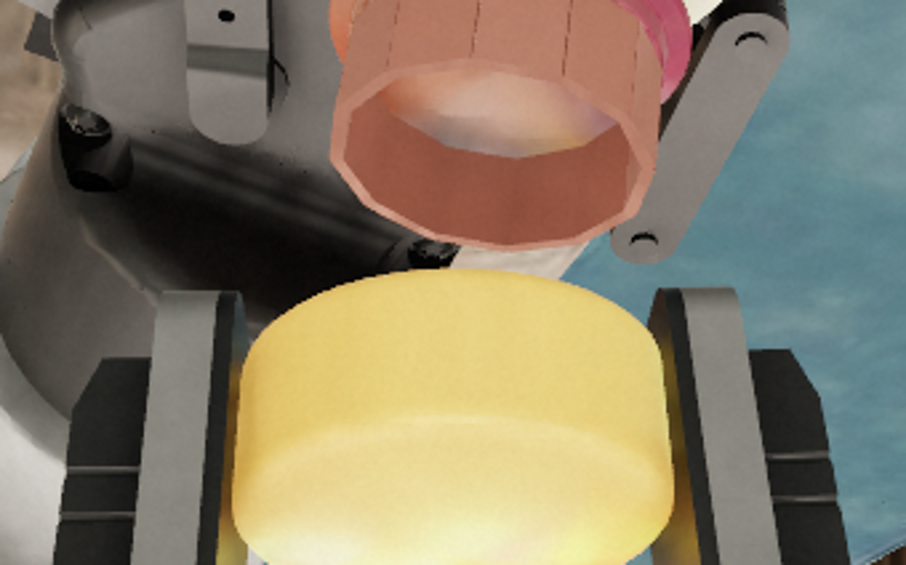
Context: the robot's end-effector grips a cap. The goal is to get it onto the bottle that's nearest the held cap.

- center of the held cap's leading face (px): [456, 365]
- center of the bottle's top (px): [490, 166]
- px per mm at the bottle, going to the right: 9.9
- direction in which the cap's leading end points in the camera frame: [-0.06, -0.84, 0.55]
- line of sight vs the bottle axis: 55°
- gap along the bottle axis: 23.1 mm
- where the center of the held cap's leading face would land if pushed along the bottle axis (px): [488, 164]
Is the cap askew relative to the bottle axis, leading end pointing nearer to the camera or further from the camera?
further
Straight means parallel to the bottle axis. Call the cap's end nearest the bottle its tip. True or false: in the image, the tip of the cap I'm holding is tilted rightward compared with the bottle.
False
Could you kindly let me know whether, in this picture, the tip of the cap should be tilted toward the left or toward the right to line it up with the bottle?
The tip should be tilted toward the right.
